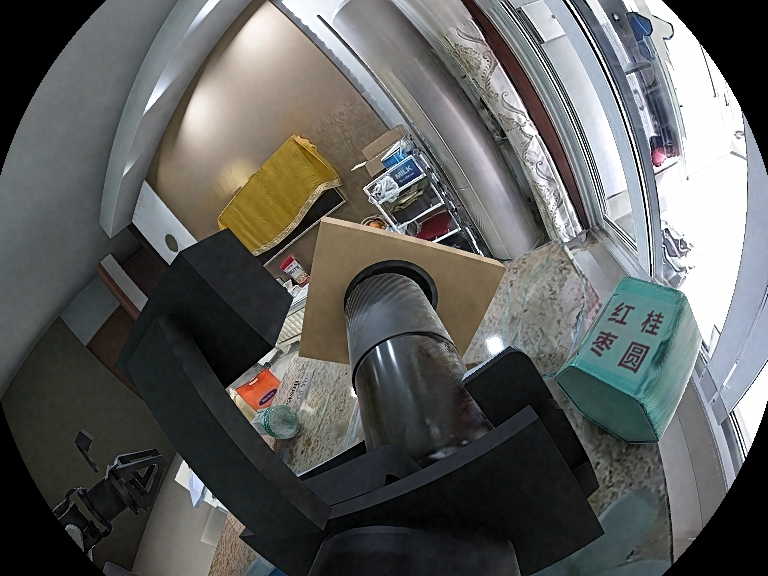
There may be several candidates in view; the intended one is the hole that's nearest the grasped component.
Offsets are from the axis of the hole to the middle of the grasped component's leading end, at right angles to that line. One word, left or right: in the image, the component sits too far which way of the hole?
left
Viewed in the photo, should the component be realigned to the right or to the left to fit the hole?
Right
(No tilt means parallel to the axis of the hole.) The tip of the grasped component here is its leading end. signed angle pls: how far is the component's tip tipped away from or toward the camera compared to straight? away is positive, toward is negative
+2°
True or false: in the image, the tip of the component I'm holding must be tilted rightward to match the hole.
True
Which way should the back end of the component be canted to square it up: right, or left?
It should be canted left.
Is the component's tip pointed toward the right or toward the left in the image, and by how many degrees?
Toward the left, 3°
